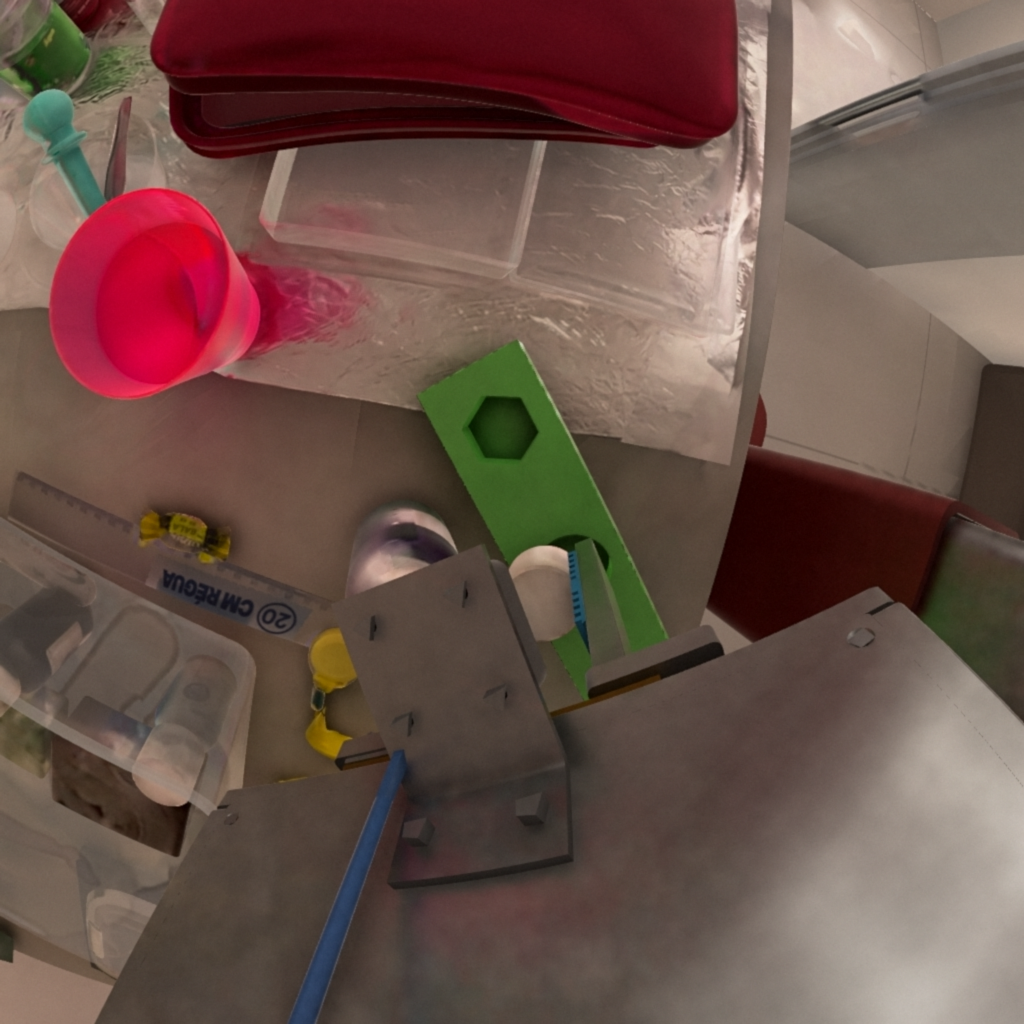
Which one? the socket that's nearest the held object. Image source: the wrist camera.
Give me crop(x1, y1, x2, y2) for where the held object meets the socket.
crop(430, 420, 680, 670)
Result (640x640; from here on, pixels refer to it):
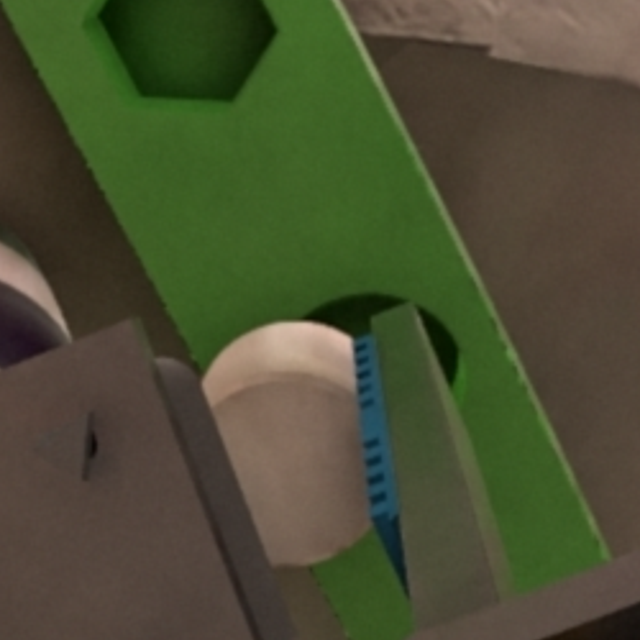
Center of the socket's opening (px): (367,385)
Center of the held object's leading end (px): (293,413)
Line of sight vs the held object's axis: 20°
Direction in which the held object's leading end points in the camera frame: [0.12, -0.20, 0.97]
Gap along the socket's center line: 23.2 mm
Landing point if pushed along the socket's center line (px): (300,360)
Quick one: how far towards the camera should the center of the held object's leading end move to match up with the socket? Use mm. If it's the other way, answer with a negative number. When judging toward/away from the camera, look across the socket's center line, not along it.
-3.6
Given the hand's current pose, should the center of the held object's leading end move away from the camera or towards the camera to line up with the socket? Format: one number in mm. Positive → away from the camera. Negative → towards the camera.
3.6
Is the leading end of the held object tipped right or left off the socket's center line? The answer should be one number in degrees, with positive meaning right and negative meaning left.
1
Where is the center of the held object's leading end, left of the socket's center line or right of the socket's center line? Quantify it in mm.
10.6 mm left
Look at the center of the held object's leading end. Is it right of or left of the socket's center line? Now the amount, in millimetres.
10.6 mm left
